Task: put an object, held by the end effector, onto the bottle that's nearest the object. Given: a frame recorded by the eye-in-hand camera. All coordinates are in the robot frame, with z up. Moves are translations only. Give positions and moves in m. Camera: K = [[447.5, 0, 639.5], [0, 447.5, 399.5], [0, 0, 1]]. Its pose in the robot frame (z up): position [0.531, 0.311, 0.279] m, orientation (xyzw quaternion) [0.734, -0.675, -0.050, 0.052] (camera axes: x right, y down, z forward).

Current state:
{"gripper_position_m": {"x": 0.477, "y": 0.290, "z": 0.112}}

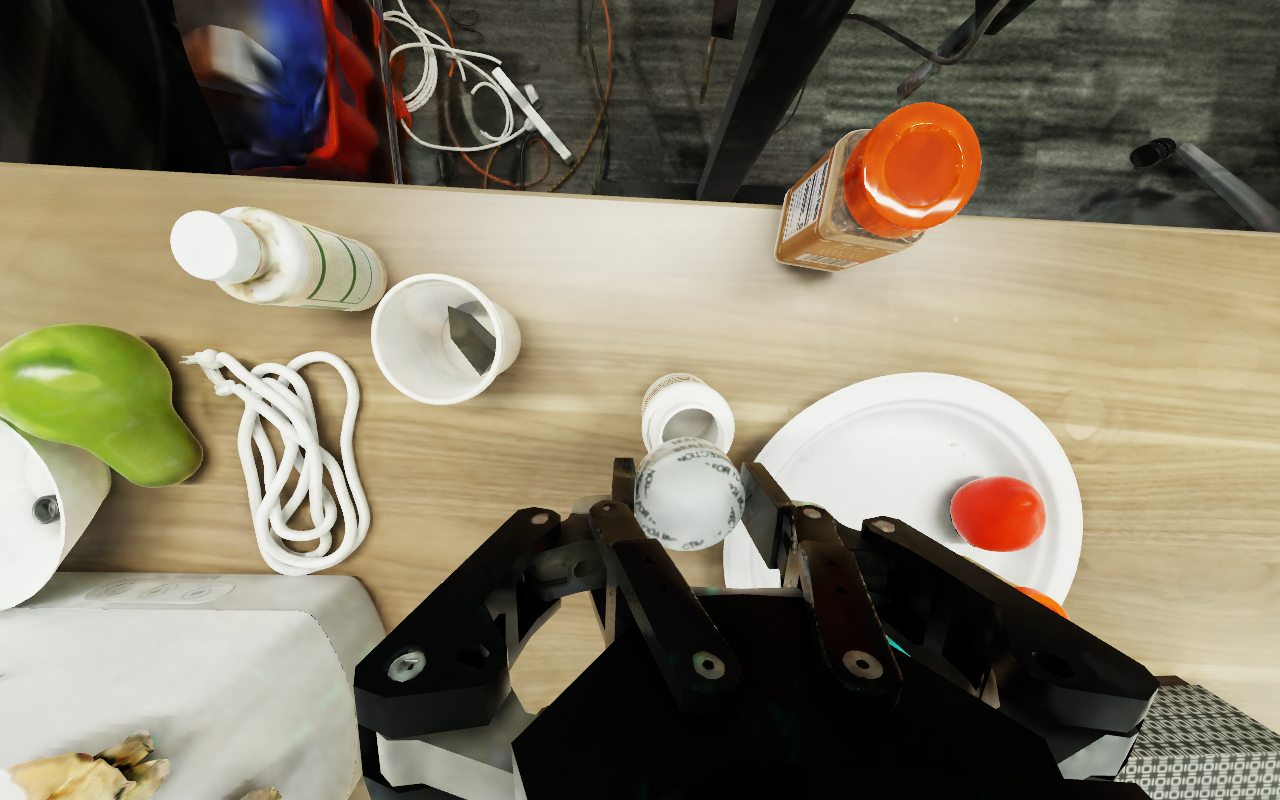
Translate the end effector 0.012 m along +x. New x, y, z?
{"x": 0.489, "y": 0.290, "z": 0.112}
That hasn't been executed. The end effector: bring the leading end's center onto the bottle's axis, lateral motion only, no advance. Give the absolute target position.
{"x": 0.488, "y": 0.284, "z": 0.112}
